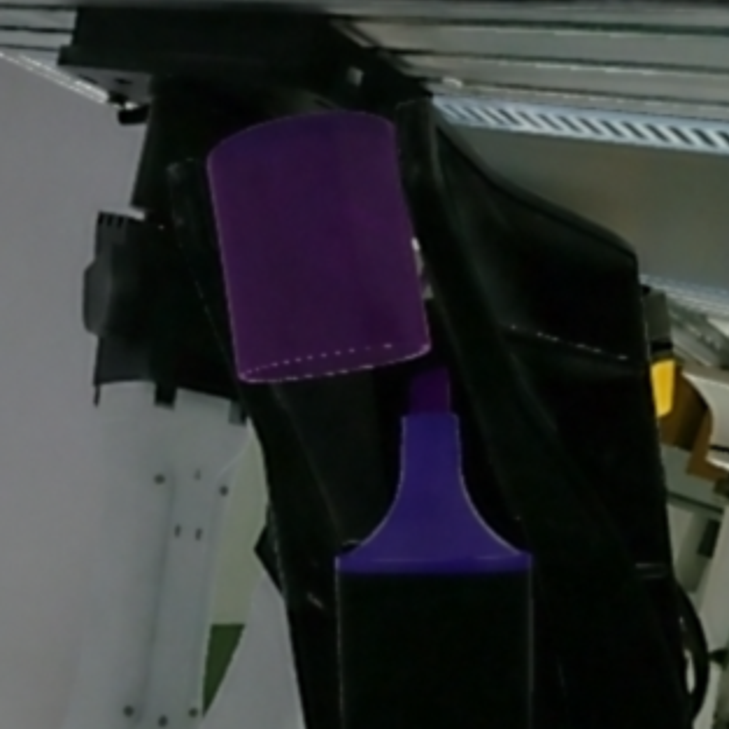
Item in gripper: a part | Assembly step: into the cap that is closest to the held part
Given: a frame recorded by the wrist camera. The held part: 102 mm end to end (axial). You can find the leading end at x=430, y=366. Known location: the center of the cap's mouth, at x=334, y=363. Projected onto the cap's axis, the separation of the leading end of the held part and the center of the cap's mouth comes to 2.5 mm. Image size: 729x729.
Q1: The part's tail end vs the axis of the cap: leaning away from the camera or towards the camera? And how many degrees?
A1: 3 degrees away
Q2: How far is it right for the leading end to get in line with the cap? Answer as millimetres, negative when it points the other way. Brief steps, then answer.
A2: Leading end at x=430, y=366, cap at x=334, y=363
Gap along the axis ≈ 2.5 mm
Pushed straight in, it lands at x=427, y=348
Its miss has a component of 94.1 px right
Scale that way ≈ 7.25 px/mm
Offset = 94.1 / 7.25 = 13.0 mm
So: -13.0
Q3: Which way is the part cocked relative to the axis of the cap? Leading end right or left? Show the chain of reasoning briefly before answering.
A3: Leading end at x=430, y=366
50 mm back along its center line: x=436, y=722
If it were straight, that would be at x=481, y=722
The difference has a component of 43.6 px left
At about 7.04 px/mm, that's 43.6 / 7.04 = 6.2 mm
Its tail end leans asin(6.2 / 50) = 7° that way, so its leading end points right
So: Right
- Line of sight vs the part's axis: 84 degrees
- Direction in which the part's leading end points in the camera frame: [-0.02, -0.99, -0.12]
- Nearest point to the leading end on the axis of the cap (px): x=337, y=381
